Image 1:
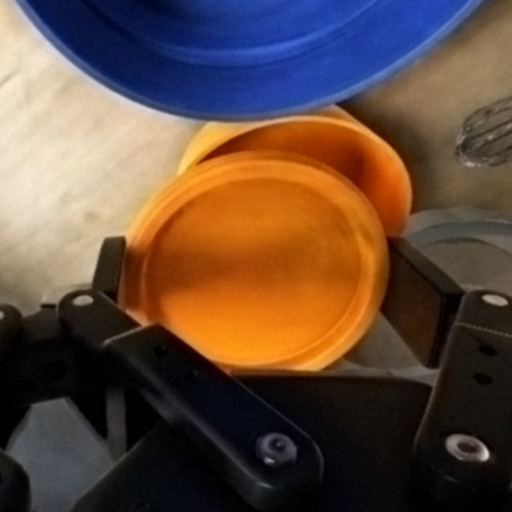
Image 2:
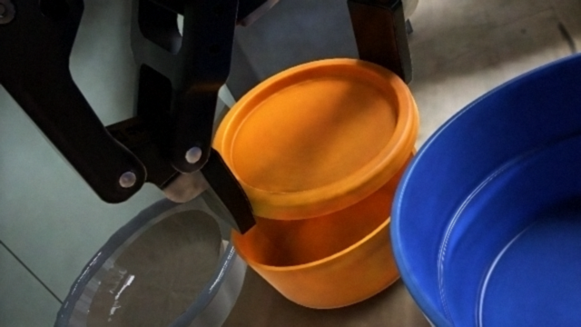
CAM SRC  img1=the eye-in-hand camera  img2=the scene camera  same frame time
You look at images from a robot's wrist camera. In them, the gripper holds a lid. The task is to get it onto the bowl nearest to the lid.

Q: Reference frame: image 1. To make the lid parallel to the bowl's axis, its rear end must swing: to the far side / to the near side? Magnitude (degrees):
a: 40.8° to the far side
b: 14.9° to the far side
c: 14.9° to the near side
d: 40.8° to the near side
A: b

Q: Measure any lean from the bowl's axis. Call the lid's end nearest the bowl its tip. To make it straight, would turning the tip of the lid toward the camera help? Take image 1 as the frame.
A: Yes

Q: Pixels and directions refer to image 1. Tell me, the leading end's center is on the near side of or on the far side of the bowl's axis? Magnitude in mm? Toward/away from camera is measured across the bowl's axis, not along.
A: 4 mm to the far side

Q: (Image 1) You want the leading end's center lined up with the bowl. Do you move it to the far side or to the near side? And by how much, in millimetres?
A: 4 mm to the near side

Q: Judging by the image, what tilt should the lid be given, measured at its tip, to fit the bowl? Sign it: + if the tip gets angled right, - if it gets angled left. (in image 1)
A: 5.6°
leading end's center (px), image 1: (251, 275)
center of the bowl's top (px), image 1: (284, 222)
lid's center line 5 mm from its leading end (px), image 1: (254, 283)
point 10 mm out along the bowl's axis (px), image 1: (290, 242)
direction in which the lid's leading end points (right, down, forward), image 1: [0.03, -0.39, 0.92]
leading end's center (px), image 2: (312, 134)
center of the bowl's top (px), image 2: (320, 190)
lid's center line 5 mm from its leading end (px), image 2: (308, 125)
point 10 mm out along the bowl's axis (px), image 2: (308, 170)
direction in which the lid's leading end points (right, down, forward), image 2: [0.29, 0.67, 0.68]
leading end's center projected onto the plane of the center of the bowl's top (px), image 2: (329, 167)
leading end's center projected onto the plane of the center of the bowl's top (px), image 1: (245, 240)

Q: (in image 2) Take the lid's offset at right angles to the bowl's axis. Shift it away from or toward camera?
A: Toward

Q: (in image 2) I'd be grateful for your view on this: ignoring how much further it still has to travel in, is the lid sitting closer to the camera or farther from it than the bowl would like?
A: farther
